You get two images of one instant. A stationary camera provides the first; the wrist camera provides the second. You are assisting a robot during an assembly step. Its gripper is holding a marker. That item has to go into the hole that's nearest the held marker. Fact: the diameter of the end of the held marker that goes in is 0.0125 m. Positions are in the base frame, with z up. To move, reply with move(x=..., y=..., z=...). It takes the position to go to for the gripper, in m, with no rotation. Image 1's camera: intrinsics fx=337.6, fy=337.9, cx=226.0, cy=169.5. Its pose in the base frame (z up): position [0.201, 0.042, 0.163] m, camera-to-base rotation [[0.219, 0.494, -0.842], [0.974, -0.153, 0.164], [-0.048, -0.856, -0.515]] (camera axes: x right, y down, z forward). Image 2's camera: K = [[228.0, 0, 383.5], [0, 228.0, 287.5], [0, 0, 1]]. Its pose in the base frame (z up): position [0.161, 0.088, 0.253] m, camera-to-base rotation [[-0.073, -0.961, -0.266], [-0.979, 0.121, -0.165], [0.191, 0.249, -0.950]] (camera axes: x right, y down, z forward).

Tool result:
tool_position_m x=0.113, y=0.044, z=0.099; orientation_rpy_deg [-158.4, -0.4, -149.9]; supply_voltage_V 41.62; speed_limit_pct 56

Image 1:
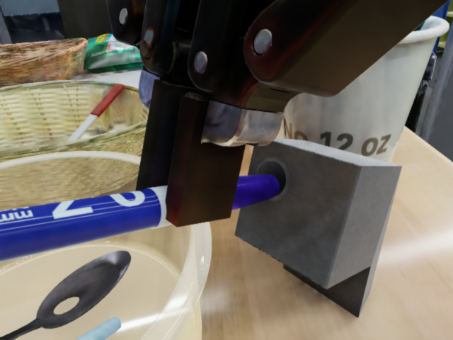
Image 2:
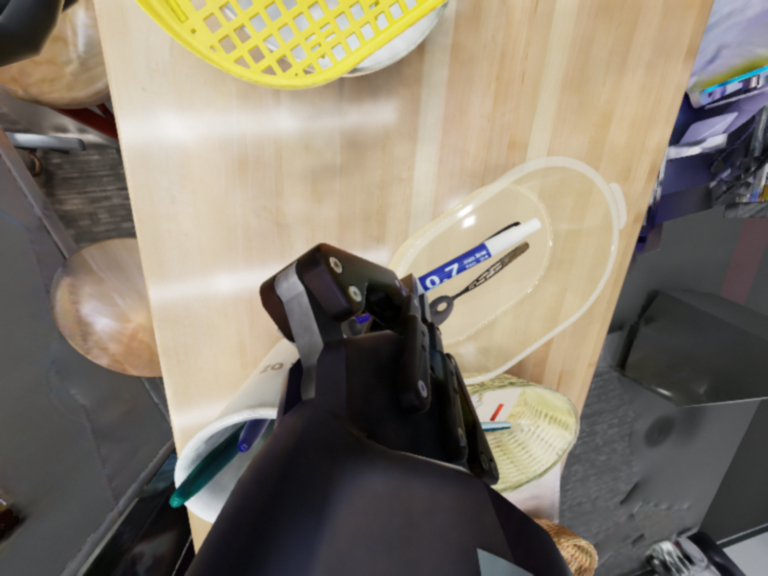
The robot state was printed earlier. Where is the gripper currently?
x=0.113, y=0.044, z=0.099
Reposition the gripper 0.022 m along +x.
move(x=0.135, y=0.044, z=0.099)
